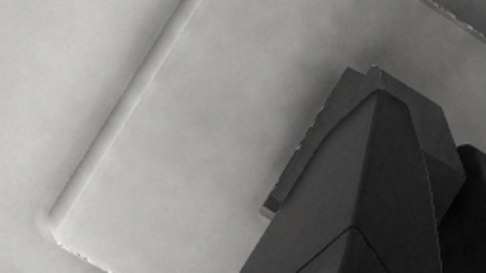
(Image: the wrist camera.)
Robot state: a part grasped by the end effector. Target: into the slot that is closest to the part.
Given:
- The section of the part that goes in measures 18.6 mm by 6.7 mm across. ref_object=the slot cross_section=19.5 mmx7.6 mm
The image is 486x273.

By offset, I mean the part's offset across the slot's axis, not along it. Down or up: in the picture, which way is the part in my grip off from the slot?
up
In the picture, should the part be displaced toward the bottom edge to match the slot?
Yes
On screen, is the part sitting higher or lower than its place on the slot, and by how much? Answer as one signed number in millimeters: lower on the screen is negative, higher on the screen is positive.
+3 mm
